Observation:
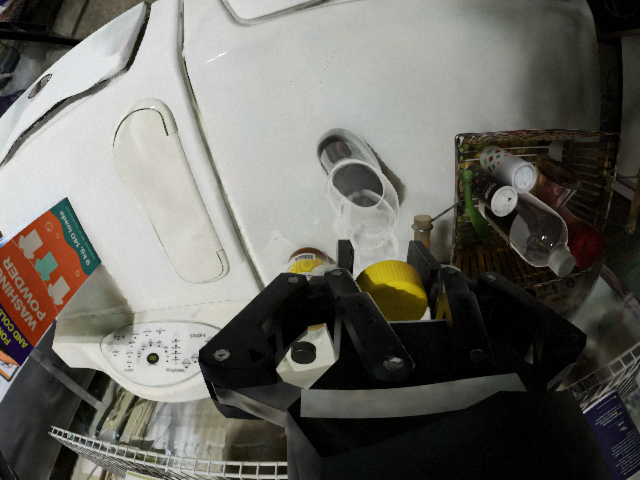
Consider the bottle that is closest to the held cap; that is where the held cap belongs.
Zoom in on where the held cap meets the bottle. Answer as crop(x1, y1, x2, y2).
crop(290, 170, 440, 320)
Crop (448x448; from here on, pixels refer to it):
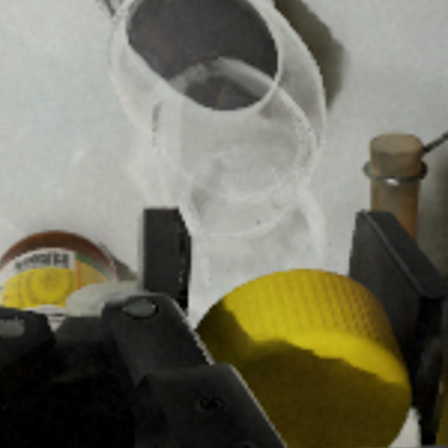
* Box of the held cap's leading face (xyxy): [186, 268, 389, 426]
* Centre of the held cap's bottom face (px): (289, 353)
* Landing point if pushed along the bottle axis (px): (251, 219)
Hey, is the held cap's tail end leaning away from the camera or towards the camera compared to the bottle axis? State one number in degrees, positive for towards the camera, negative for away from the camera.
0
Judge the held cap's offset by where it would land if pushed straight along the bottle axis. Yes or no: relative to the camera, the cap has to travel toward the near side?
No
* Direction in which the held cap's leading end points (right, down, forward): [0.01, -0.51, 0.86]
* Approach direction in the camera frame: [0.00, -0.52, 0.86]
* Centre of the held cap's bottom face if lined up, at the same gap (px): (303, 391)
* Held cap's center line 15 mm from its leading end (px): (305, 415)
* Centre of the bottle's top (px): (264, 255)
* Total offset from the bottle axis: 10 mm
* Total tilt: 1°
